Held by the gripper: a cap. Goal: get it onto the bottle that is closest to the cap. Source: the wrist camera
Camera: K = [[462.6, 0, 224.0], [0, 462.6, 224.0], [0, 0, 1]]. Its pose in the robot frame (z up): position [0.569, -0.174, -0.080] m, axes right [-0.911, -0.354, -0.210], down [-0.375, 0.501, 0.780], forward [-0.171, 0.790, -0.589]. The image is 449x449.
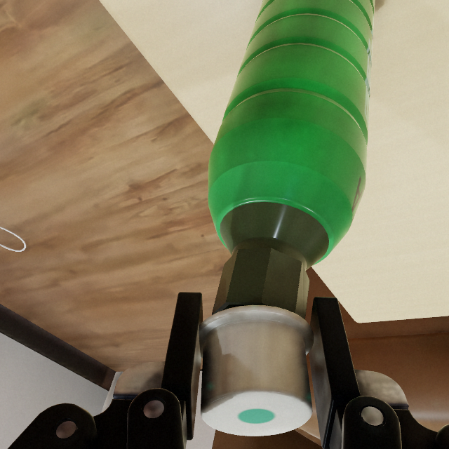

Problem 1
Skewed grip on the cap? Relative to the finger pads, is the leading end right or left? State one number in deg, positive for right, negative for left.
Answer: -2.2
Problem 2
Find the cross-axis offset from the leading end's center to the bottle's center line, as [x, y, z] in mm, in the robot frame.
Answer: [-1.6, 3.7, 0.0]
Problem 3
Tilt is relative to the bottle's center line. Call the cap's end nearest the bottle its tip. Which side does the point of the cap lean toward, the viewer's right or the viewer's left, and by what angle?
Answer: The viewer's left, 11.7°
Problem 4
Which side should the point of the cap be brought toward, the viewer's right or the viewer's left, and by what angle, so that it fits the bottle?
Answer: The viewer's right, 11.7°
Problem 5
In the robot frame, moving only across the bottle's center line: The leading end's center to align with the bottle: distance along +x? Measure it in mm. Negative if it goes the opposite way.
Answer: -1.6
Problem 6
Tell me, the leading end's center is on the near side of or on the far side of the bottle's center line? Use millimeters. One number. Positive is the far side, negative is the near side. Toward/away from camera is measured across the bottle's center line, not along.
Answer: -4.1
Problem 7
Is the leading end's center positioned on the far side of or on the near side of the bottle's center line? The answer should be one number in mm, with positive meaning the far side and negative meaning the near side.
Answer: -4.1
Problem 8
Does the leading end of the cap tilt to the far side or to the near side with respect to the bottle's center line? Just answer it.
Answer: Far side
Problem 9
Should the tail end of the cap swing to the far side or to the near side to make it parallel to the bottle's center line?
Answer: Far side
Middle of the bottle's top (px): (256, 324)
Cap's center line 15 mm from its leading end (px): (255, 385)
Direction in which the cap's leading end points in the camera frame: [0.00, -0.72, 0.70]
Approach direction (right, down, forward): [0.21, -0.78, 0.59]
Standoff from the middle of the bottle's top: 6.7 mm
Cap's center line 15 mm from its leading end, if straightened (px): (244, 387)
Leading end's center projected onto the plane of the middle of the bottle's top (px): (257, 318)
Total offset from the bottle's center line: 4.1 mm
